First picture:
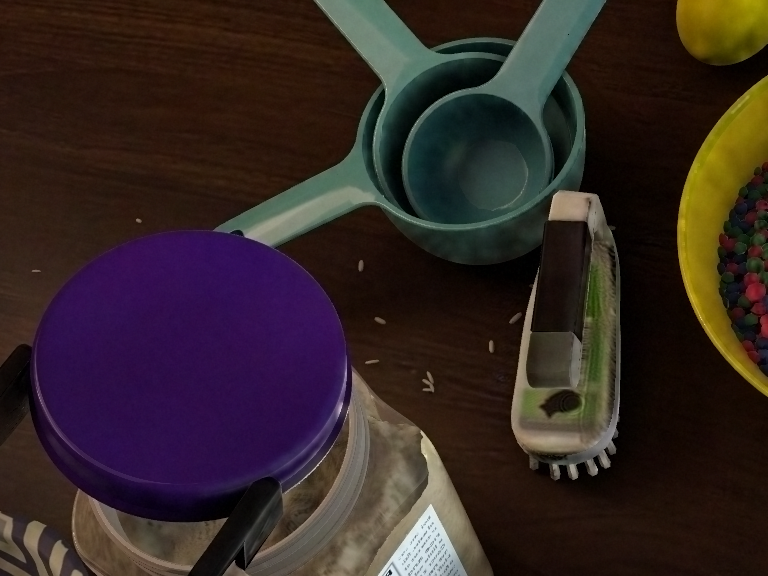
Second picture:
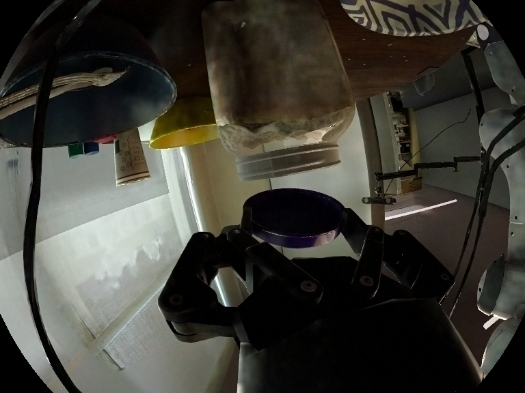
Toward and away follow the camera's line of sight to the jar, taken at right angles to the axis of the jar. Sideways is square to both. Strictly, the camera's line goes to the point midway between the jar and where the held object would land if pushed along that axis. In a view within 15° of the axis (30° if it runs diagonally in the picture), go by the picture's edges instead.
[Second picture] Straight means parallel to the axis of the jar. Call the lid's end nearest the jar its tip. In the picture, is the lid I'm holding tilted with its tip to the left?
No
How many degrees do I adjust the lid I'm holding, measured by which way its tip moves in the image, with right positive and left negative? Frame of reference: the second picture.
-11°
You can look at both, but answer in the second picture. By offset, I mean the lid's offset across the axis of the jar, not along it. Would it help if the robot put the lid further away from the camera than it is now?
No
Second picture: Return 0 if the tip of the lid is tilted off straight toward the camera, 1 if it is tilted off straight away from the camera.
0
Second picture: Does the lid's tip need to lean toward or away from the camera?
It needs to lean away from the camera.
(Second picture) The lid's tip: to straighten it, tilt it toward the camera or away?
Away, by 11°.
